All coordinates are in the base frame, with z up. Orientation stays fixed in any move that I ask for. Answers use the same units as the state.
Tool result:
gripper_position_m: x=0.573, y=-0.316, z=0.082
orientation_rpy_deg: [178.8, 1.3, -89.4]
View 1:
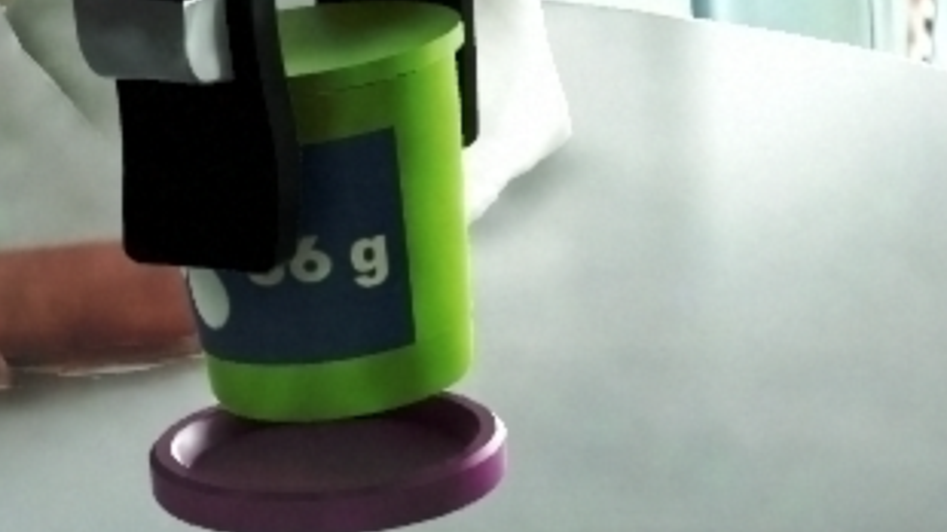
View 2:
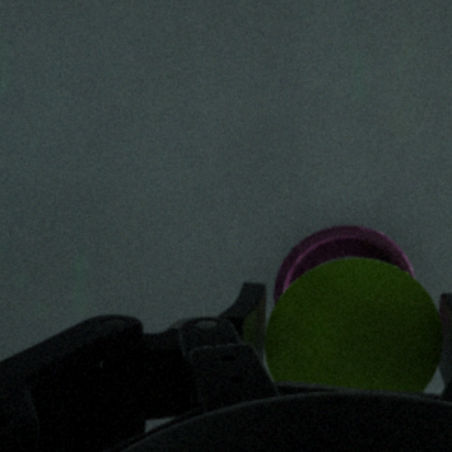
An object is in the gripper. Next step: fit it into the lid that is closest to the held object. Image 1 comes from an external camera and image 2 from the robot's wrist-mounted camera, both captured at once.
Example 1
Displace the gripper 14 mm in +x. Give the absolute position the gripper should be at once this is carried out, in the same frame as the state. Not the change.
x=0.587, y=-0.316, z=0.082
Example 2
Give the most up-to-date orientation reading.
[178.8, 1.3, -89.4]
